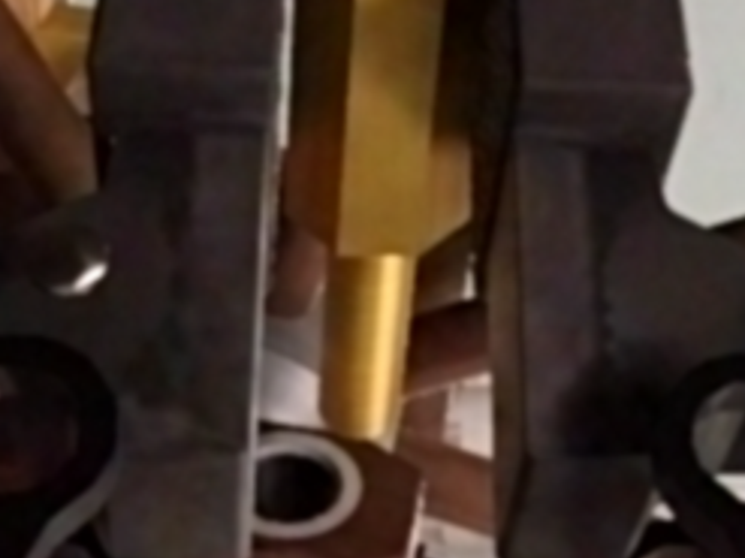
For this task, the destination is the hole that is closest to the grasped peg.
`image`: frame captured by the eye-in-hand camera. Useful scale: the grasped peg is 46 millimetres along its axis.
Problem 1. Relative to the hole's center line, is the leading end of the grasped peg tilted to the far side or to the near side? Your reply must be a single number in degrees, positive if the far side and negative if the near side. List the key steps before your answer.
If it were straight, the grasped peg would be seen about 47° from end-on
It's seen about 37° from end-on
Its tail end leans 47 - 37 = 10° to the near side, so its leading end points to the far side
Answer: 10

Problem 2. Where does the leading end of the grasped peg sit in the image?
(357, 414)

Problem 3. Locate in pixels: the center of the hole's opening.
(287, 484)

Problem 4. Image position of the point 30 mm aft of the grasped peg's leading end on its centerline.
(388, 57)

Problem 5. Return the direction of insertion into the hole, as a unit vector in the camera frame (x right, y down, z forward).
[-0.12, 0.83, 0.54]

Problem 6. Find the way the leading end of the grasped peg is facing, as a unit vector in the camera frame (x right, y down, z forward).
[-0.14, 0.72, 0.68]

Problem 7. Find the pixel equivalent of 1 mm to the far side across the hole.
11.6

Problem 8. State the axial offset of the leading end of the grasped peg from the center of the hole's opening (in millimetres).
4.4 mm

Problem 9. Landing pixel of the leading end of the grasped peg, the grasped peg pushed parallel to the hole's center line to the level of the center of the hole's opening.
(352, 467)

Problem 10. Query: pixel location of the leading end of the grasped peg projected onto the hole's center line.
(290, 431)
